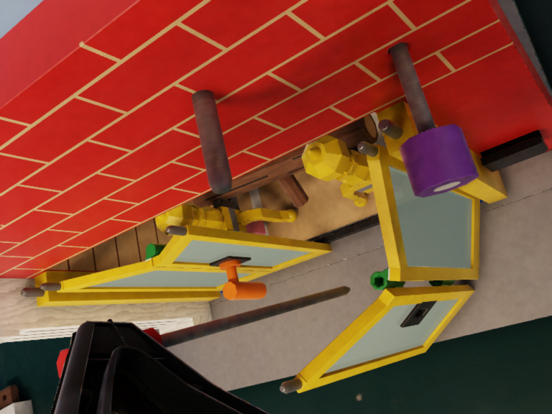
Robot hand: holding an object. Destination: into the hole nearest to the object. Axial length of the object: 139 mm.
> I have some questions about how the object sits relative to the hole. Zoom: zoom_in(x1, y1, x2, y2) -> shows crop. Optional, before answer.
zoom_in(300, 240, 400, 340)
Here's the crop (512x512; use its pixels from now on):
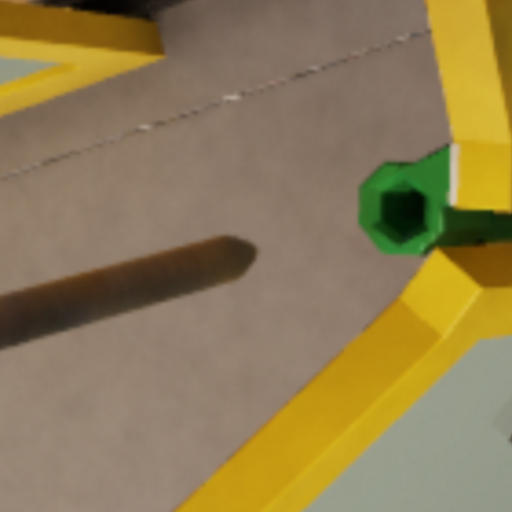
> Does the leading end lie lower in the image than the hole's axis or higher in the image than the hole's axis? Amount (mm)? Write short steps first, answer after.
Leading end at (250, 251), hole at (400, 208)
Gap along the axis ≈ 25.5 mm
Pushed straight in, it lands at (373, 250)
Its miss has a component of 42.1 px down in the image
Scale that way ≈ 10.79 px/mm
Offset = 42.1 / 10.79 = 3.9 mm
So: Lower, 3.9 mm
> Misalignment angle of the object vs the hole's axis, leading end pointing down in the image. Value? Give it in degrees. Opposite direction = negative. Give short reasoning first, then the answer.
Leading end at (250, 251)
30 mm back along its center line: (62, 304)
If it were straight, that would be at (77, 253)
The difference has a component of 51.2 px down in the image
At about 12.99 px/mm, that's 51.2 / 12.99 = 3.9 mm
Its rear end leans asin(3.9 / 30) = 7° that way, so its leading end points up in the image
So: -7
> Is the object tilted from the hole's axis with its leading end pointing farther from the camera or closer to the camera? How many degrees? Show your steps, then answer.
Leading end at (250, 251)
30 mm back along its center line: (62, 304)
If it were straight, that would be at (77, 253)
The difference has a component of 16.4 px farther from the camera
At about 11.02 px/mm, that's 16.4 / 11.02 = 1.5 mm
Its rear end leans asin(1.5 / 30) = 3° that way, so its leading end points closer to the camera
So: Closer, 3°
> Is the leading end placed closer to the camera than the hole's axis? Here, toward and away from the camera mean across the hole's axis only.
No
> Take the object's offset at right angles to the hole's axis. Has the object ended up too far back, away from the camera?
Yes
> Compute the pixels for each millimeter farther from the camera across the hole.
9.9
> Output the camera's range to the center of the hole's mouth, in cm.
27.3 cm
